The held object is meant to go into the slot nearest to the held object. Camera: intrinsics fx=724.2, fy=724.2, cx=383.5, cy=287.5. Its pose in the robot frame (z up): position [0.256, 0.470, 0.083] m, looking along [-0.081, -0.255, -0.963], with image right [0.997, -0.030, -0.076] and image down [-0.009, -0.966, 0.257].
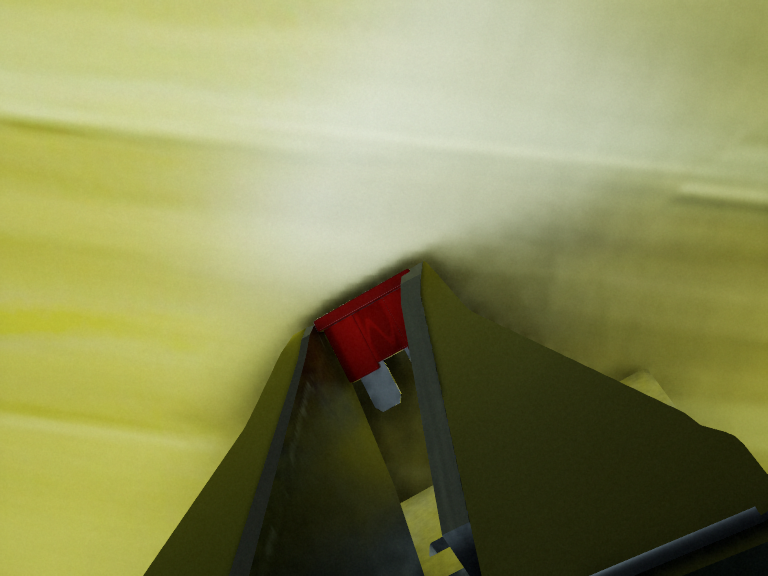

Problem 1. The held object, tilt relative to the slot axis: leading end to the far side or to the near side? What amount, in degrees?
near side, 18°
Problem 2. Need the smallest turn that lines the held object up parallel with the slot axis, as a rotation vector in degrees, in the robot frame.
[16, 10, 3]
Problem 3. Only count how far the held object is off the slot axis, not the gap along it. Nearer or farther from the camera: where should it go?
nearer
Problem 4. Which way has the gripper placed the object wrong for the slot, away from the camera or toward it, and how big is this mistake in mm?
Away from the camera, 5 mm.
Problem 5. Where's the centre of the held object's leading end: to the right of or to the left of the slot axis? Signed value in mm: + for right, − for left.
4
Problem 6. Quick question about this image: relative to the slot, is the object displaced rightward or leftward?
It's displaced rightward.
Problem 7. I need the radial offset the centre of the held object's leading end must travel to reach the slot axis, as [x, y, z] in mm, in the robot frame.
[-2.2, -1.4, 6.0]
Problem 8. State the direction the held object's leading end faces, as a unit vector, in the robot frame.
[0.46, -0.82, 0.33]
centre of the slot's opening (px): (476,525)
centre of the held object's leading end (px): (415,395)
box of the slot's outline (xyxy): [429, 493, 526, 557]
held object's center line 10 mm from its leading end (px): (388,343)
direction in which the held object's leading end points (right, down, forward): [0.46, 0.88, -0.14]
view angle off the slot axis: 61°
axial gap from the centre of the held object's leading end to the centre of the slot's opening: 23 mm
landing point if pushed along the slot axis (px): (487,498)
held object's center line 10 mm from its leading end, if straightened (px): (382,348)
